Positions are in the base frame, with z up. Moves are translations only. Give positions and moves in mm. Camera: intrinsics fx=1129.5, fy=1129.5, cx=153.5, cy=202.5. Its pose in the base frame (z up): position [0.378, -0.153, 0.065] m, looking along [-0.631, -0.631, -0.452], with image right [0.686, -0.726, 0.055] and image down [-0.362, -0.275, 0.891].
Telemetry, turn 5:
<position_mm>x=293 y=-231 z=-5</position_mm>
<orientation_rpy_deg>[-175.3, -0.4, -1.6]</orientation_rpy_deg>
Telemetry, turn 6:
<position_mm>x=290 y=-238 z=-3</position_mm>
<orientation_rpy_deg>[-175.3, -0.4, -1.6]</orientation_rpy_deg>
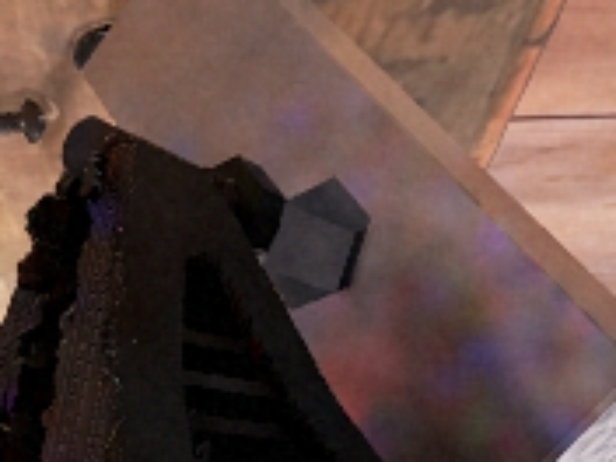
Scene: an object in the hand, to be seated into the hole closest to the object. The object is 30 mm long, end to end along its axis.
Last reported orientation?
[-175.3, -0.4, -1.6]
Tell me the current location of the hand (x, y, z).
x=290 y=-238 z=-3
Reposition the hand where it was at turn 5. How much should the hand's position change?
x=3 y=7 z=-2
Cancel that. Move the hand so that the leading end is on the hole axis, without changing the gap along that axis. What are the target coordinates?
x=289 y=-238 z=-5
